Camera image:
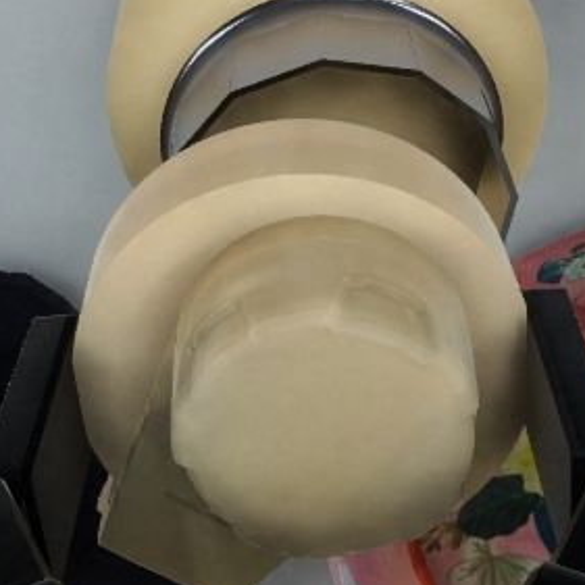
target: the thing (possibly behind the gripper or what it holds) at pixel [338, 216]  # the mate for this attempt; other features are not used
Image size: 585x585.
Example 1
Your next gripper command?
Swing the grasped part's back end 6° further from the camera, pivoting on its leading end. Move the grasped part 8 mm to the right and 3 mm nearer to the camera. Then guide it straight on.
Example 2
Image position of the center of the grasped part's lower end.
[297, 310]
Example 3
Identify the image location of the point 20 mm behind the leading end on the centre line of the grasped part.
[301, 384]
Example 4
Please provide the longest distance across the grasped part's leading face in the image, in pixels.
423
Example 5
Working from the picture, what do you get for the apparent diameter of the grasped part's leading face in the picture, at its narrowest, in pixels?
359
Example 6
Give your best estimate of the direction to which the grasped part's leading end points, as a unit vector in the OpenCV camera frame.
[0.04, -0.42, 0.91]
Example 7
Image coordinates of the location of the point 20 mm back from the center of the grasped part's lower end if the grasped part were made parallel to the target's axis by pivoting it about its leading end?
[303, 395]
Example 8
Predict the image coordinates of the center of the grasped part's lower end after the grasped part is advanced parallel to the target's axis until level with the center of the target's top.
[292, 233]
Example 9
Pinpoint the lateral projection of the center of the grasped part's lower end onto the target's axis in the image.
[347, 293]
